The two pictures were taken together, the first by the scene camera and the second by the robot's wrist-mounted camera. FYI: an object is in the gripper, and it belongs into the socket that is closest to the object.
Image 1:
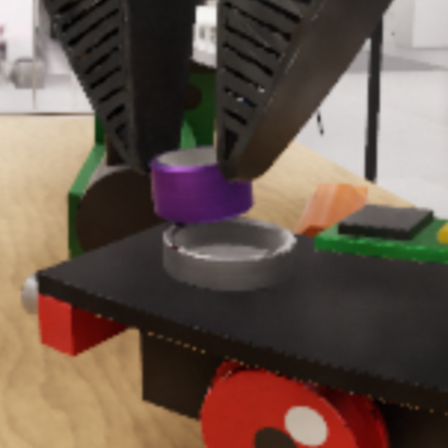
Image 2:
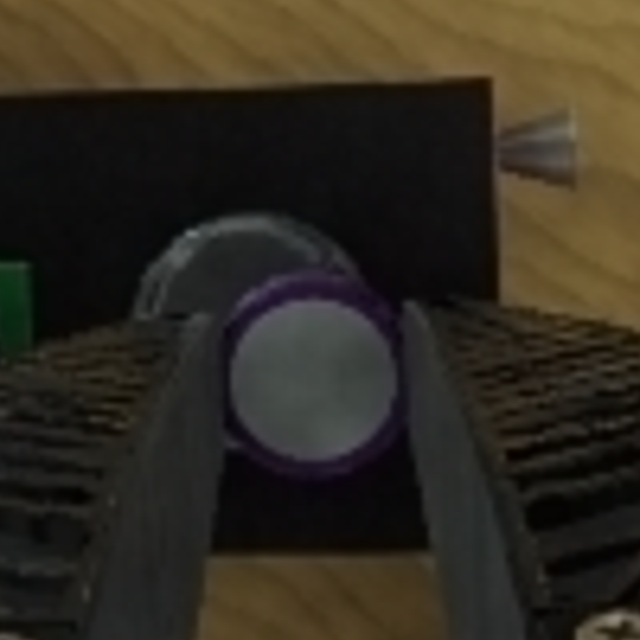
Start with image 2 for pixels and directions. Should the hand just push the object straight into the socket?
No. Swing the object's rear end 6° to the left and 3° toward the bottom of the picture, pivoting on its leading end. Move the object 6.7 mm to the left and 1.9 mm toward the top of the picture. Then guide it straight in.
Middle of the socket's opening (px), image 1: (229, 236)
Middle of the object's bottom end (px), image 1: (204, 209)
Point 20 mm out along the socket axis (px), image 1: (231, 125)
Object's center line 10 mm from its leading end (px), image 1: (199, 156)
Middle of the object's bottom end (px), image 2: (313, 364)
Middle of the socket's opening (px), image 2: (247, 336)
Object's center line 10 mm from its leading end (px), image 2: (312, 380)
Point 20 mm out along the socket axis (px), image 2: (211, 377)
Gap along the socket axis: 3.1 mm
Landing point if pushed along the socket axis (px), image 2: (317, 358)
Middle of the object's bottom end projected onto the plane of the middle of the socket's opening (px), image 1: (204, 225)
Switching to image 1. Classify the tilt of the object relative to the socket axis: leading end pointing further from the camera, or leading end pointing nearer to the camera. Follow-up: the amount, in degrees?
Nearer, 1°
